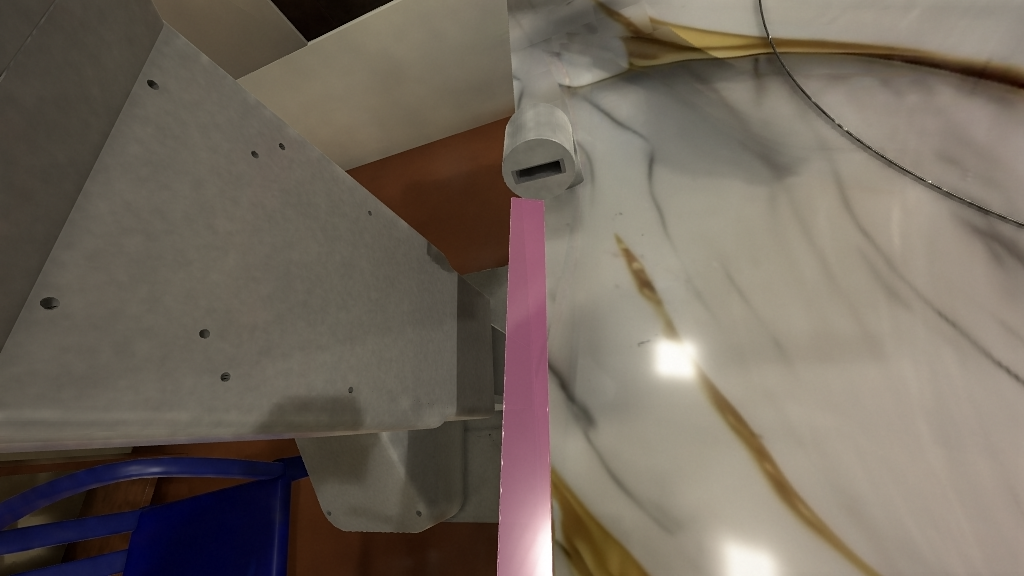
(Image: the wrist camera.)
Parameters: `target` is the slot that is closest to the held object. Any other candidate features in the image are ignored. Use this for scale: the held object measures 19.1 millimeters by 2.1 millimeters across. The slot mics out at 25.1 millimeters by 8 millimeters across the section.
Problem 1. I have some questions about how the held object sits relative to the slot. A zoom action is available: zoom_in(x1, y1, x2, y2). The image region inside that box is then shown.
zoom_in(430, 120, 610, 300)
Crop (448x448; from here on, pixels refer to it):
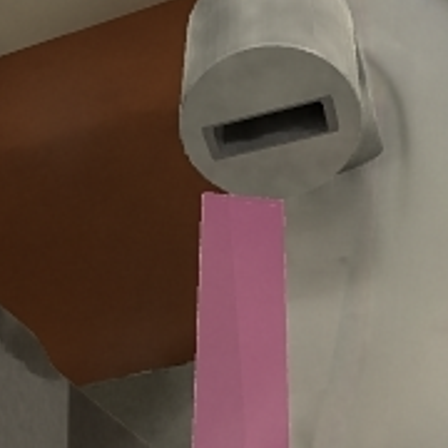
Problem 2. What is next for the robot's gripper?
Swing the held object's tail end 5° to the near side, pivoting on its leading end. Roll it 26° counterclockwise, as seen from its tail end. Shift the held object 6.1 mm right and 15.0 mm to the near side. Then slide it straight in.
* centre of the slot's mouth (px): (270, 129)
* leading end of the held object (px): (243, 198)
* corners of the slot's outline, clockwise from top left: (211, 127), (321, 100), (329, 130), (221, 156)
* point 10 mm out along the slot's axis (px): (270, 157)
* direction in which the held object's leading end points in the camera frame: [0.03, -0.86, 0.50]
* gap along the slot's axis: 5.2 mm
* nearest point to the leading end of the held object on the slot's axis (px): (270, 143)
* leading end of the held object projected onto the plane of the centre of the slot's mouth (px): (243, 183)
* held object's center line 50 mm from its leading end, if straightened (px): (239, 363)
